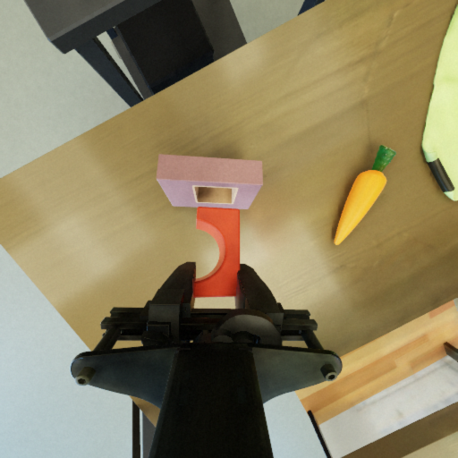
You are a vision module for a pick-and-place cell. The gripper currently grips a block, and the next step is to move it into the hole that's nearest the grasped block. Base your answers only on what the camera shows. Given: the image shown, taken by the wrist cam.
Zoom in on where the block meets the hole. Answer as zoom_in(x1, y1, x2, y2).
zoom_in(90, 150, 290, 350)
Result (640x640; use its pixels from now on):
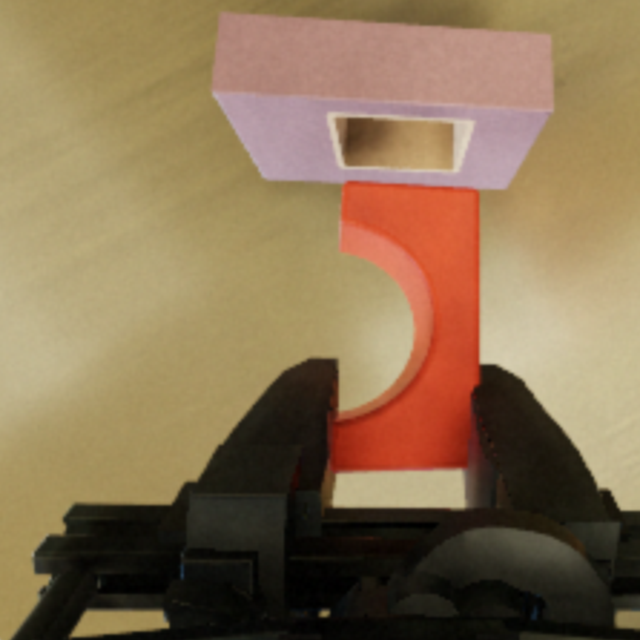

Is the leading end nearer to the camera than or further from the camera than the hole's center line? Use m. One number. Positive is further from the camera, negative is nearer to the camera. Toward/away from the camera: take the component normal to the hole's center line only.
-0.021

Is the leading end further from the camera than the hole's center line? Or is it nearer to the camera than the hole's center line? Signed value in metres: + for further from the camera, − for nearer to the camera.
-0.021

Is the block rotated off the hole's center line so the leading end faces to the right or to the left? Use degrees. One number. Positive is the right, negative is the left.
-1

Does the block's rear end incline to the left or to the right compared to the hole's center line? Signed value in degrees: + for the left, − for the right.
-1

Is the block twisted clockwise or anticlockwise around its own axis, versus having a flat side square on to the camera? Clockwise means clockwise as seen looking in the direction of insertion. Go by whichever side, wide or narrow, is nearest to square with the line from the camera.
Clockwise

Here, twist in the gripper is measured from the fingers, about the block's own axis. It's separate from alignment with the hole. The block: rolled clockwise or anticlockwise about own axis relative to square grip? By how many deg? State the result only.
Clockwise, 7°

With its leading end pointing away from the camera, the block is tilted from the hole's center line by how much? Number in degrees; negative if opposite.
-1
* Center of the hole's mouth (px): [400, 146]
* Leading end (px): [404, 202]
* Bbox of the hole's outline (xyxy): [333, 115, 468, 170]
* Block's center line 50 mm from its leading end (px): [402, 420]
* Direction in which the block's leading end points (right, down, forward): [0.00, -0.98, 0.21]
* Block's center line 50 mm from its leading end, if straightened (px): [398, 420]
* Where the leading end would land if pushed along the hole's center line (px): [407, 112]
